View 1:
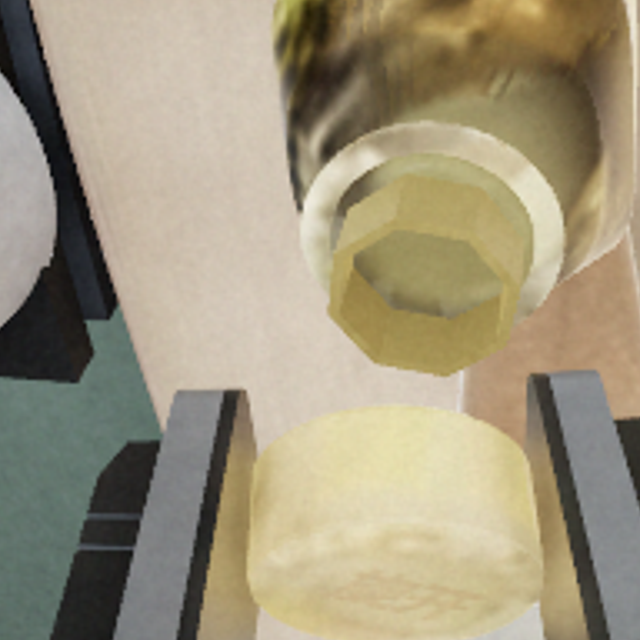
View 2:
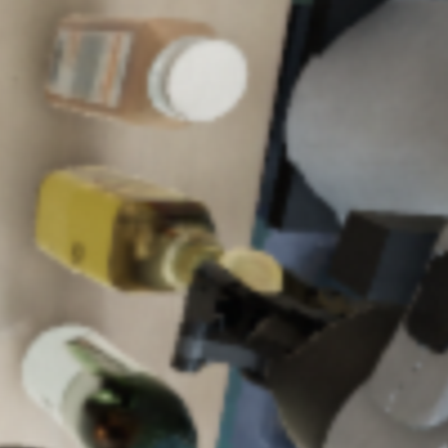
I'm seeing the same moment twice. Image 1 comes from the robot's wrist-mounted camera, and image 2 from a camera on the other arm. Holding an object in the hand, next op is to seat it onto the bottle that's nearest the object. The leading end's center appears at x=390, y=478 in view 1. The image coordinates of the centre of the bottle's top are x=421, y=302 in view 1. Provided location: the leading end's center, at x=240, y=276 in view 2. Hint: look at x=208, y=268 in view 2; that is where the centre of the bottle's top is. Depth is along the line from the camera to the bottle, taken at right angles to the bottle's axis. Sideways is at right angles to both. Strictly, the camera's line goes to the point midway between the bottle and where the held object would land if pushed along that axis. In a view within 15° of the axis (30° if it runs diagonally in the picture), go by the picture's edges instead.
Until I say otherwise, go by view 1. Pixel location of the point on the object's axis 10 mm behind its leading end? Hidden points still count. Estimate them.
x=391, y=561
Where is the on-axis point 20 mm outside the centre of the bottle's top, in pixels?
x=399, y=412
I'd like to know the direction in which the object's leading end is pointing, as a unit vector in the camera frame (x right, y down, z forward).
[-0.01, -0.71, 0.70]
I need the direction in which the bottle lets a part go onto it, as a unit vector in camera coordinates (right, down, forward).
[0.14, -0.55, 0.82]
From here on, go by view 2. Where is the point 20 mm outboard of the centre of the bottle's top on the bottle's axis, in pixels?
x=230, y=278
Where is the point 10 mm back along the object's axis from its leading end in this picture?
x=250, y=277
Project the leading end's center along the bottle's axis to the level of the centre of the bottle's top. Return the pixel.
x=209, y=263
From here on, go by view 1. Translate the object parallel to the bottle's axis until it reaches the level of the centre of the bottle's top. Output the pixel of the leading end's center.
x=421, y=323
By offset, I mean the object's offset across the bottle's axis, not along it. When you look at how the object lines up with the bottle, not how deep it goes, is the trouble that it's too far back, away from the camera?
Yes
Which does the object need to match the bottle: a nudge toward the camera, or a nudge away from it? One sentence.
It needs a nudge toward the camera.
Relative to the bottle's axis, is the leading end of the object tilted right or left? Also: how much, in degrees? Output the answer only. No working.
10° left
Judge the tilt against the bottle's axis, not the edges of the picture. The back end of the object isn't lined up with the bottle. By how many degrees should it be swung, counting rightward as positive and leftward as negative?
-10°
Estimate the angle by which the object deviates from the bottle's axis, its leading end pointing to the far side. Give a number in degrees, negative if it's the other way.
-10
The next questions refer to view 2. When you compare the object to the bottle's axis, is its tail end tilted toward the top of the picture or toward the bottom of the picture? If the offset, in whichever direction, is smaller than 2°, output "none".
Up
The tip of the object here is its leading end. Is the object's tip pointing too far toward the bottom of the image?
Yes
